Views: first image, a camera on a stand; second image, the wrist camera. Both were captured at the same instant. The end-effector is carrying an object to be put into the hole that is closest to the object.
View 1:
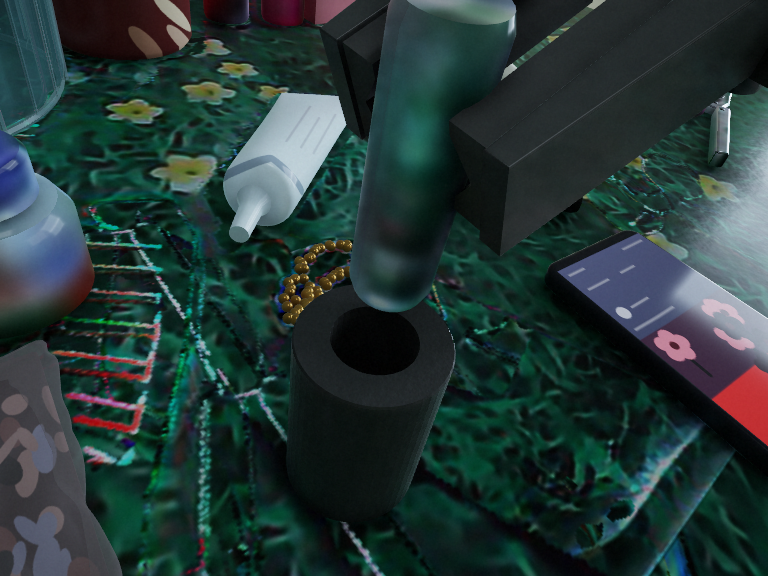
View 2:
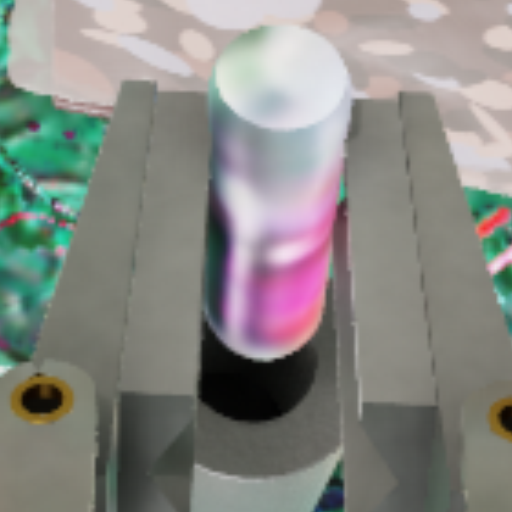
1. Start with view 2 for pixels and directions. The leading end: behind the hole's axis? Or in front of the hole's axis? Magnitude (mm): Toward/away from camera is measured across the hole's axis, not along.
In front, 0.5 mm
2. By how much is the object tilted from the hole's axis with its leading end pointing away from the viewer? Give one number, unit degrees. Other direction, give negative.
-3.0
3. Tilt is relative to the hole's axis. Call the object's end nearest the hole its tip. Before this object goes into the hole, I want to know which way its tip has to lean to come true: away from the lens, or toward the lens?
Away from the lens
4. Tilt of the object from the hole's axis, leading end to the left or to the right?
Right
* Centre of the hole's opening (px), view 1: (375, 338)
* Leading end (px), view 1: (389, 282)
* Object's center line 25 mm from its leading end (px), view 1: (410, 194)
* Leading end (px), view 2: (262, 310)
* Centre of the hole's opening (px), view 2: (249, 354)
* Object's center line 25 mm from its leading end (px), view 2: (269, 222)
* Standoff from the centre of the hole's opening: 18.3 mm
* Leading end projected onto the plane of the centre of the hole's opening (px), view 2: (247, 357)
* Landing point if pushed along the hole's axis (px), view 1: (377, 338)
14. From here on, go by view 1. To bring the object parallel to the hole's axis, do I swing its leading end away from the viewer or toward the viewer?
Toward
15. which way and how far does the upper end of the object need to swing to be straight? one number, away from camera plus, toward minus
+7.0°
